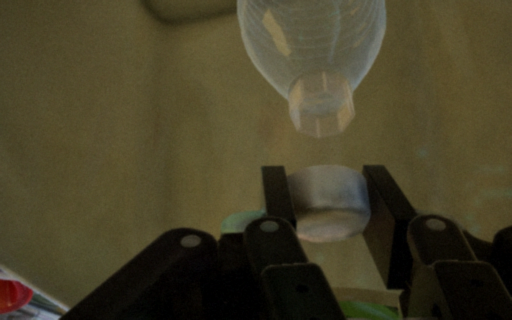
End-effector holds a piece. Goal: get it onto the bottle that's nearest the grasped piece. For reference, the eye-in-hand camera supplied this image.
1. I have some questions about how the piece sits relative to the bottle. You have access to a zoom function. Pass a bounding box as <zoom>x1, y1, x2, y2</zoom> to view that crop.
<zoom>200, 70, 410, 280</zoom>
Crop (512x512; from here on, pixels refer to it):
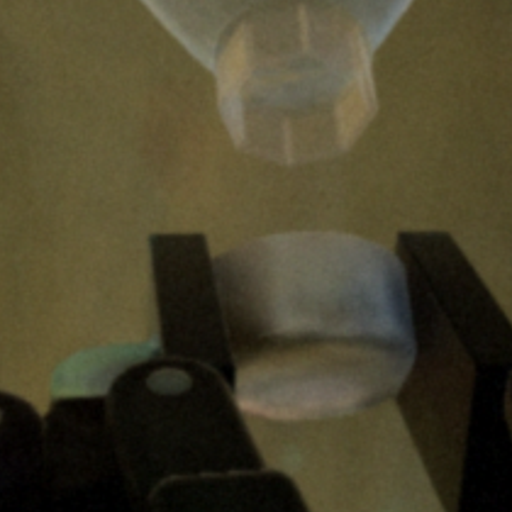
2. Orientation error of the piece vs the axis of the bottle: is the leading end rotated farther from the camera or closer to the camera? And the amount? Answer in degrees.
12.6° closer
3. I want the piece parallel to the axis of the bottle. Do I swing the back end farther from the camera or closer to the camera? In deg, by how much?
12.6° closer
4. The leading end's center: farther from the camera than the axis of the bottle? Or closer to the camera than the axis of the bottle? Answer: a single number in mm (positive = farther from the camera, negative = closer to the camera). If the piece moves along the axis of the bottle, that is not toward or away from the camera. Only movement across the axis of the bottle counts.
2.3
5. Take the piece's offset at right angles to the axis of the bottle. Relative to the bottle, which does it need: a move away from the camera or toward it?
toward
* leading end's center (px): (298, 281)
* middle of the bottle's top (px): (297, 110)
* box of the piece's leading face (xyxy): [190, 227, 407, 328]
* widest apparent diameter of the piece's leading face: 217 px
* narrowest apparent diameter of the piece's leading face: 101 px
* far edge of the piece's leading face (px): (303, 328)
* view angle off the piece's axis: 62.4°
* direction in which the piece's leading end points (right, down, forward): [-0.02, -0.86, 0.51]
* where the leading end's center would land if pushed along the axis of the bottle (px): (283, 123)
